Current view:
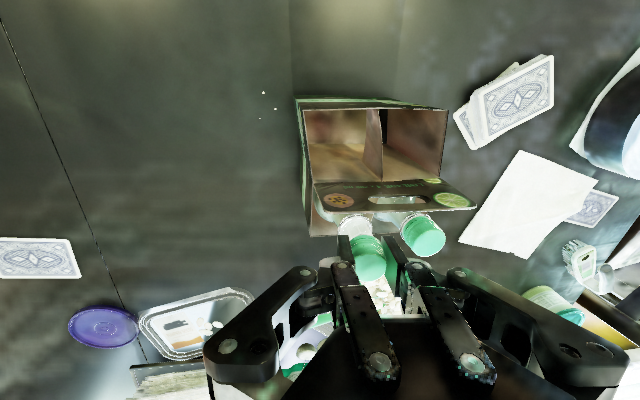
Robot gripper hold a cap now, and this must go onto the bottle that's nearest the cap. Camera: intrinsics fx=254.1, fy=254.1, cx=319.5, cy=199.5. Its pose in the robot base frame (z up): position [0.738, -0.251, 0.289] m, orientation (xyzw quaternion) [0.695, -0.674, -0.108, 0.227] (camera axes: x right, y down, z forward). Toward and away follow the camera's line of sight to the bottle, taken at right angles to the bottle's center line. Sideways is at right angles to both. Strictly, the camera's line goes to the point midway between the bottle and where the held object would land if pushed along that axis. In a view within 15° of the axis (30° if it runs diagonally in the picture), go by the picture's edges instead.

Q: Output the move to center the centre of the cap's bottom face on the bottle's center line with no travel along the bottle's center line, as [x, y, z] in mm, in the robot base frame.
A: [1.8, 0.6, 0.0]

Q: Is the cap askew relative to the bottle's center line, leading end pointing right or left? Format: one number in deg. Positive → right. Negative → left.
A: 9

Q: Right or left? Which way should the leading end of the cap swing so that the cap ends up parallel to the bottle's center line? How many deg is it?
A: 9° left

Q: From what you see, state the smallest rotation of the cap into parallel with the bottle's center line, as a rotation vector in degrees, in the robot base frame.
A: [10, 2, 0]

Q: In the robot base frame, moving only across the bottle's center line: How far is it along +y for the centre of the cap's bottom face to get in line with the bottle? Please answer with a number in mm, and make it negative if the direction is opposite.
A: 1

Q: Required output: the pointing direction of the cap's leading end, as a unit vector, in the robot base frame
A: [0.03, -0.17, -0.99]

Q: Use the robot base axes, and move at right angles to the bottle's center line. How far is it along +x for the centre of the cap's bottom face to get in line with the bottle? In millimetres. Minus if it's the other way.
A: 2
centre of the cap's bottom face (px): [363, 249]
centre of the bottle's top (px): [361, 244]
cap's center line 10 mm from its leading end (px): [365, 259]
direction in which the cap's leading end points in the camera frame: [0.01, -0.49, 0.87]
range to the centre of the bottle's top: 18.1 cm
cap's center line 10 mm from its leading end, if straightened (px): [368, 259]
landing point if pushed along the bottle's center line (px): [362, 246]
